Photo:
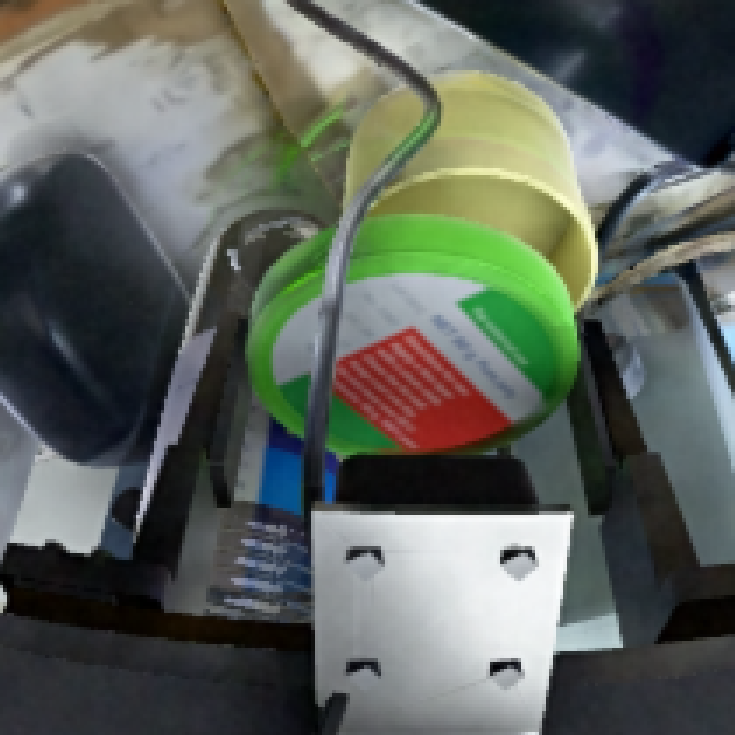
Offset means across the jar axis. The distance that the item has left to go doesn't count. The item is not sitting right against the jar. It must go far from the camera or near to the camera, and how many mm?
Far from the camera, by 4.1 mm.
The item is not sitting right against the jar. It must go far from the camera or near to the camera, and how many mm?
Far from the camera, by 4.1 mm.
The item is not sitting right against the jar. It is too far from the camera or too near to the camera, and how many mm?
Too near to the camera, by 4.1 mm.
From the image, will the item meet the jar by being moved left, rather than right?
No
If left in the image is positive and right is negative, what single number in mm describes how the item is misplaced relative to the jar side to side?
+12.9 mm
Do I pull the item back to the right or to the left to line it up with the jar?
right
